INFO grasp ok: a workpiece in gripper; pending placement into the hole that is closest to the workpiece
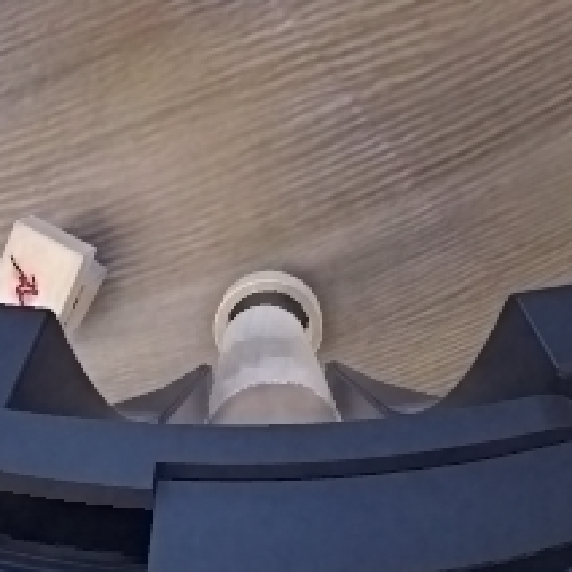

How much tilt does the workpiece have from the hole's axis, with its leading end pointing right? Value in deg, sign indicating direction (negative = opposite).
-2
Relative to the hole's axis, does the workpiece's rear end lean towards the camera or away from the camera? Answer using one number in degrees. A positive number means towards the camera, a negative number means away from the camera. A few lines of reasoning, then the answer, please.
If it were straight, the workpiece would be seen about 21° from end-on
It's seen about 14° from end-on
Its rear end leans 21 - 14 = 7° towards the camera, so its leading end points away from the camera
Answer: 7
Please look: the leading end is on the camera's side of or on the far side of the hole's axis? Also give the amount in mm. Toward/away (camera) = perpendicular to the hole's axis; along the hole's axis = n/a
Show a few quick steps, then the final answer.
Leading end at [265, 345], hole at [267, 330]
Gap along the axis ≈ 21.3 mm
Pushed straight in, it lands at [266, 326]
Its miss has a component of 3.9 px towards the camera
Scale that way ≈ 2.38 px/mm
Offset = 3.9 / 2.38 = 1.6 mm
Answer: camera's side, 1.6 mm
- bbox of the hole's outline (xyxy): [224, 290, 311, 369]
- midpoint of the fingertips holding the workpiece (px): [266, 376]
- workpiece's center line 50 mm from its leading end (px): [268, 388]
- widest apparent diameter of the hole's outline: 87 px
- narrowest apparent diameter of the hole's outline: 78 px
